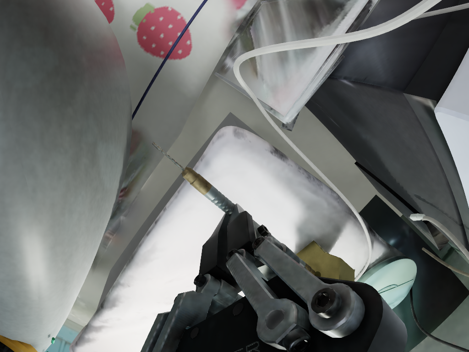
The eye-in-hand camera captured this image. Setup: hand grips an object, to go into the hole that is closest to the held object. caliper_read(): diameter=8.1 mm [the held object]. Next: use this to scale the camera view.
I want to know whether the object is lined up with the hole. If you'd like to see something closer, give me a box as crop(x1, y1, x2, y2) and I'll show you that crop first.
crop(270, 230, 370, 330)
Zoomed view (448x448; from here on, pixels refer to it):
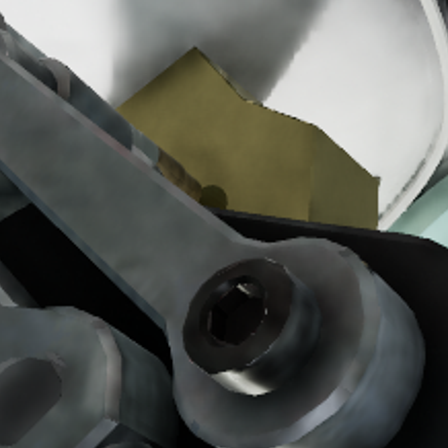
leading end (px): [188, 197]
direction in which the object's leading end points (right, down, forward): [0.69, 0.63, 0.36]
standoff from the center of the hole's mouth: 2.2 mm
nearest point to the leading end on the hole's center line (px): [200, 203]
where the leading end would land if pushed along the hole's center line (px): [194, 201]
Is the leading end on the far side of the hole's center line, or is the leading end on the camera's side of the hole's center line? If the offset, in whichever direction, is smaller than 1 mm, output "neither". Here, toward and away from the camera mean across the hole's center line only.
far side
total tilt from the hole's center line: 1.9°
